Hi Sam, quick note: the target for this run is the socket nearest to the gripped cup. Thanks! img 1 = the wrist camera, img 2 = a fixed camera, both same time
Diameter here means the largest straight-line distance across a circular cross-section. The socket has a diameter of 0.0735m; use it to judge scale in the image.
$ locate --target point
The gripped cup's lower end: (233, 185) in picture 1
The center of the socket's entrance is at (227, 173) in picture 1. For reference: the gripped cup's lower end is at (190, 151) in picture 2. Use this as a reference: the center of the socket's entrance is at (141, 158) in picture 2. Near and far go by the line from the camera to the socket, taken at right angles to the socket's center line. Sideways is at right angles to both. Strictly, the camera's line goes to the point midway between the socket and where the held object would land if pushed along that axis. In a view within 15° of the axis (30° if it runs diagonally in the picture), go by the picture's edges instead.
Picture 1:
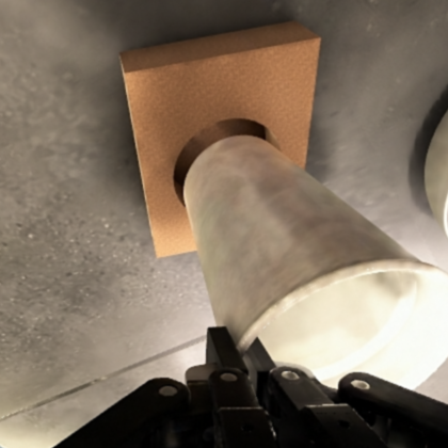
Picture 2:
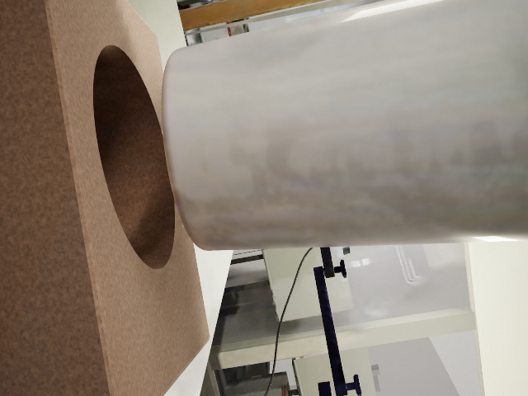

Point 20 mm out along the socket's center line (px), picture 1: (235, 189)
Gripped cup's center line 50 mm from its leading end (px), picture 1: (259, 226)
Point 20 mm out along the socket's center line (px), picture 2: (200, 146)
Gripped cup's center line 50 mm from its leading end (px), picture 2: (343, 132)
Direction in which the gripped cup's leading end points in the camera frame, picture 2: [-0.99, 0.12, 0.11]
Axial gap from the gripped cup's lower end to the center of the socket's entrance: 16.3 mm
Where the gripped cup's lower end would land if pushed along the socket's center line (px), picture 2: (142, 161)
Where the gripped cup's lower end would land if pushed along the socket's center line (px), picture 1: (226, 172)

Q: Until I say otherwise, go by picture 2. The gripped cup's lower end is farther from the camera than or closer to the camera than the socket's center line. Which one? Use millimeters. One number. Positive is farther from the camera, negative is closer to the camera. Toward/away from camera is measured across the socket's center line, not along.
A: 0.6

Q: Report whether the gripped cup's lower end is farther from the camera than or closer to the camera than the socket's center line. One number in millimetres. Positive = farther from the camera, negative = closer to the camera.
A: 0.6

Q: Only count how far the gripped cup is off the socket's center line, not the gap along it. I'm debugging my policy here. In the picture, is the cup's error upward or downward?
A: Downward

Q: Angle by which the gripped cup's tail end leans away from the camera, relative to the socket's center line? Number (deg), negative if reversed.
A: -2

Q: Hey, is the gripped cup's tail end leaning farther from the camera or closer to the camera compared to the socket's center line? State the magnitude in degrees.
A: Closer, 2°

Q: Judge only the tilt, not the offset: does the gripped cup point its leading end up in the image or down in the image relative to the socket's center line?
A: Up

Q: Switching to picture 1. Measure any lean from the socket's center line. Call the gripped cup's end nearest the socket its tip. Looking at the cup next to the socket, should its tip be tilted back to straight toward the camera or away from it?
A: Its tip should be tilted back toward the camera.

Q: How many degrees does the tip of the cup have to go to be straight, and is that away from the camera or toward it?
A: 3°, toward the camera
